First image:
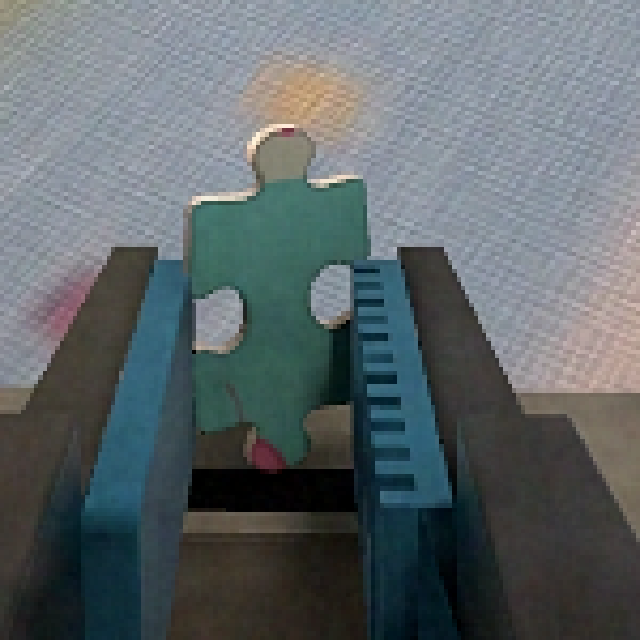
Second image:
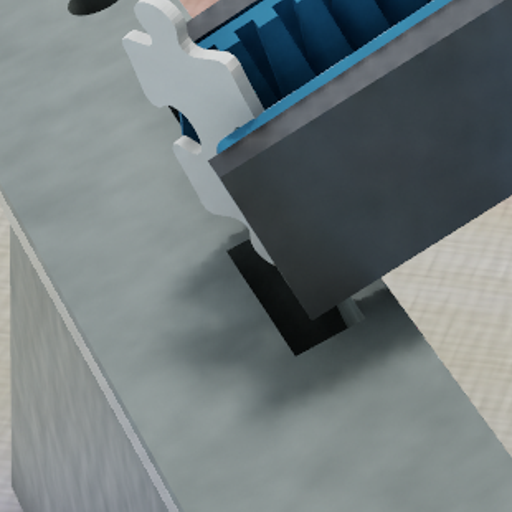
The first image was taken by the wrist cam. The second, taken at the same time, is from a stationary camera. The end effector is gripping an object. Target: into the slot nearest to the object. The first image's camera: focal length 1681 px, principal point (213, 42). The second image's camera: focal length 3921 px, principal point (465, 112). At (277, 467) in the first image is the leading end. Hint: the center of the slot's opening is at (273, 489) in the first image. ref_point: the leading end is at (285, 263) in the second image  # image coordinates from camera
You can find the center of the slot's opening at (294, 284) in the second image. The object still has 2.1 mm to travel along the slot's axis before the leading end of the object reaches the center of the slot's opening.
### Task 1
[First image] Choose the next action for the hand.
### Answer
Twist the object 25° clockwise, as seen from its back end. Then guide it straight in.
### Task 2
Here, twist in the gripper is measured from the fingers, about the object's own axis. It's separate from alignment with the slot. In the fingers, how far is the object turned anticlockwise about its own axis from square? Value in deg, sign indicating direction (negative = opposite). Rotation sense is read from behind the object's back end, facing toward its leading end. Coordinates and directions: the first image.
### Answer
25
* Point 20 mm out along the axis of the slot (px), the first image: (271, 264)
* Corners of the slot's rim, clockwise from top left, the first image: (146, 467), (402, 470), (407, 513), (139, 510)
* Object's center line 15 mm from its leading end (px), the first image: (277, 297)
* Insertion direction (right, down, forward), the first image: [0.02, 0.97, 0.26]
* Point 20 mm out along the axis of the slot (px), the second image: (207, 106)
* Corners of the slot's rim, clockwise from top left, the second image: (226, 251), (293, 215), (366, 318), (295, 356)
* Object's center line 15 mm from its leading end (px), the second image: (218, 130)
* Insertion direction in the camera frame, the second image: [0.35, 0.79, 0.50]
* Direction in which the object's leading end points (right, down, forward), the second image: [0.36, 0.79, 0.50]
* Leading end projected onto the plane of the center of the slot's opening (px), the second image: (293, 281)
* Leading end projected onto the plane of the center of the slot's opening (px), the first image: (277, 490)
